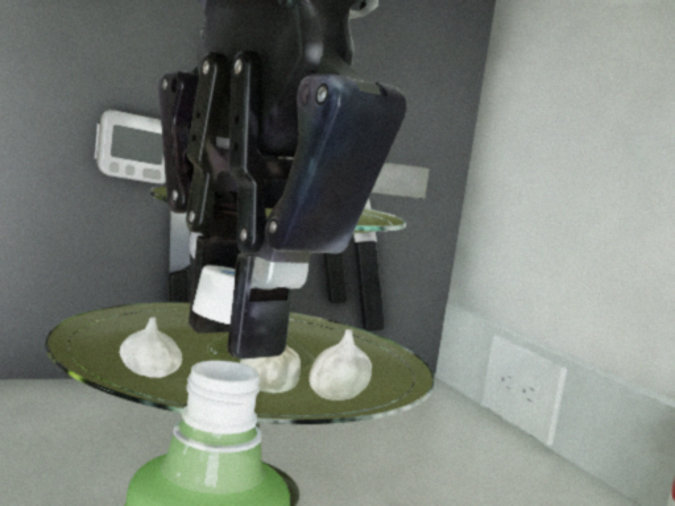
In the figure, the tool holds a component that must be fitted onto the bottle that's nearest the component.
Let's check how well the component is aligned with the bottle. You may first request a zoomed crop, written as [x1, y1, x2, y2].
[160, 290, 300, 430]
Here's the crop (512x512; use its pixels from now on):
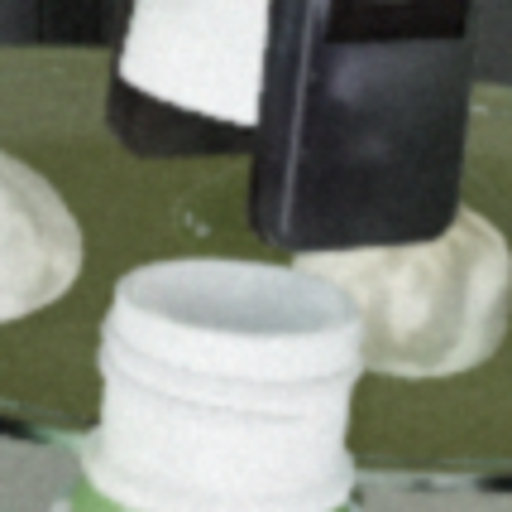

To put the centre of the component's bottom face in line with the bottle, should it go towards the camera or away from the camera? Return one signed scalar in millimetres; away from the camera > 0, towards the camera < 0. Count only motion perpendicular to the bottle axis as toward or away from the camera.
0

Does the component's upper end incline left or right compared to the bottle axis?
Right

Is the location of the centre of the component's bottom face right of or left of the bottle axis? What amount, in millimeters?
0 mm

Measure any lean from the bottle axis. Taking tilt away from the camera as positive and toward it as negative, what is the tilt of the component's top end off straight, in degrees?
+4°

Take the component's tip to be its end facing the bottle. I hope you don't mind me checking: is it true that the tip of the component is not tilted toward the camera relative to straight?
No

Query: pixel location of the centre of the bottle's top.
x=239, y=294

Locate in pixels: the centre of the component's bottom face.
x=261, y=101

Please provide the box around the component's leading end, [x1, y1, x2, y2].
[119, 62, 400, 142]

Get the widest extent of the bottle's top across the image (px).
246

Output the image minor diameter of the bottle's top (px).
76

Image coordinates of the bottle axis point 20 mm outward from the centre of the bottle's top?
x=261, y=109

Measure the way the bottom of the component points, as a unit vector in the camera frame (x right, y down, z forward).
[-0.24, 0.97, 0.06]

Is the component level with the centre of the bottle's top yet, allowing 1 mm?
No

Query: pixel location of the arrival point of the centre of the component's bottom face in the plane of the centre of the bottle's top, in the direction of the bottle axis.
x=238, y=295
